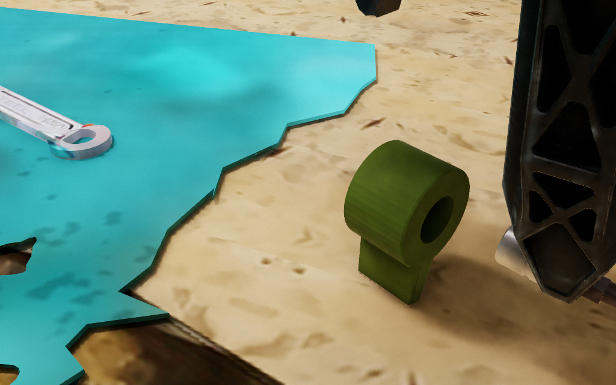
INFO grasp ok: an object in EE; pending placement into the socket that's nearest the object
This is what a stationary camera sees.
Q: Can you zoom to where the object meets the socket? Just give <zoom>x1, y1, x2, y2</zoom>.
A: <zoom>326, 95, 616, 385</zoom>
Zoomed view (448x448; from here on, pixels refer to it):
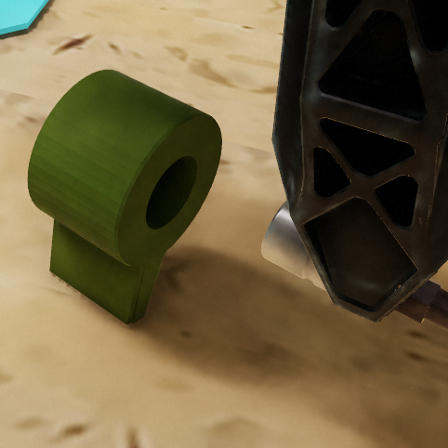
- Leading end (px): [277, 225]
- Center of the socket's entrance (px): [171, 193]
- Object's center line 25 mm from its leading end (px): [429, 302]
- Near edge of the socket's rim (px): [156, 184]
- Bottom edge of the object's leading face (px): [260, 256]
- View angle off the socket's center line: 66°
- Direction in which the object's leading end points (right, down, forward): [-0.73, -0.42, 0.54]
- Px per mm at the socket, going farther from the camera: 2.2
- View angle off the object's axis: 77°
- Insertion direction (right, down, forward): [-0.68, -0.43, 0.60]
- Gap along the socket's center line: 20.8 mm
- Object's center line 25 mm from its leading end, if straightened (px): [425, 305]
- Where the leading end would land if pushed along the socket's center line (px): [176, 171]
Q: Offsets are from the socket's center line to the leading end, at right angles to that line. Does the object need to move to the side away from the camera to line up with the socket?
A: Yes
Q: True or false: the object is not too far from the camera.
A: True
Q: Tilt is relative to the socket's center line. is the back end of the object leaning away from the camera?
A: yes
